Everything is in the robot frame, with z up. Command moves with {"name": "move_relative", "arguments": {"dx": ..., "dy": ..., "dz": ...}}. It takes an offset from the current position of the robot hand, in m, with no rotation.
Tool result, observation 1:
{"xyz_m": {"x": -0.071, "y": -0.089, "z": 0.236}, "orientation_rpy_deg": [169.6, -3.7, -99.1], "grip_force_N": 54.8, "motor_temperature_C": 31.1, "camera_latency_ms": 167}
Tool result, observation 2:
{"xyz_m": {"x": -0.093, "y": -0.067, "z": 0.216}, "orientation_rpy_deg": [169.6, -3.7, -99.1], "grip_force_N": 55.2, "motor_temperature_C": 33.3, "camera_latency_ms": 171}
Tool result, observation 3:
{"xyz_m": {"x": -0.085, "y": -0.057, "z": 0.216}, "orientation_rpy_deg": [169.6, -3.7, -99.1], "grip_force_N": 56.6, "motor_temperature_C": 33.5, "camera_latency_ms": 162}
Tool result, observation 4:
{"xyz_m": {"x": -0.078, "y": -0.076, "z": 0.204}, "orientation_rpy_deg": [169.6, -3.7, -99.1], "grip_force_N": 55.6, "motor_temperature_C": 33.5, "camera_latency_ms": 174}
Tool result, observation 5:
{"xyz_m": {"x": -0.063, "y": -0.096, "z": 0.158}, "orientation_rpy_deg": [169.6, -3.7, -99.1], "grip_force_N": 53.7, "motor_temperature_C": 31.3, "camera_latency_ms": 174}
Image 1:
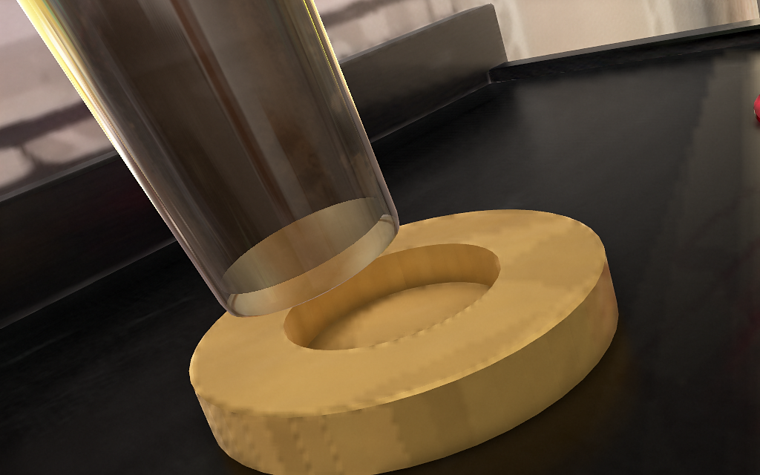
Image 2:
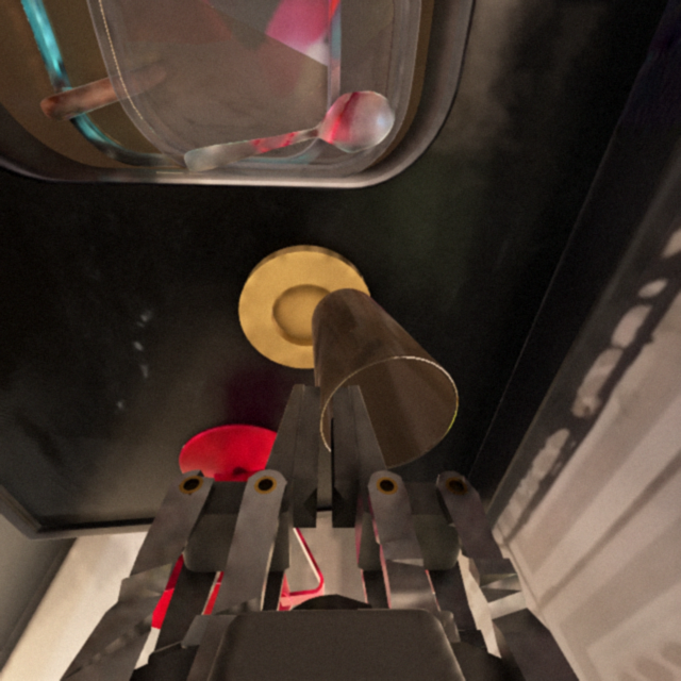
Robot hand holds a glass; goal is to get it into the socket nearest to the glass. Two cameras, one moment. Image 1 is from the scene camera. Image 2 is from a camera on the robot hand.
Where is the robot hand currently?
{"x": -0.063, "y": -0.096, "z": 0.158}
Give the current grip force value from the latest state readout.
53.7 N
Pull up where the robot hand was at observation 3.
{"x": -0.085, "y": -0.057, "z": 0.216}
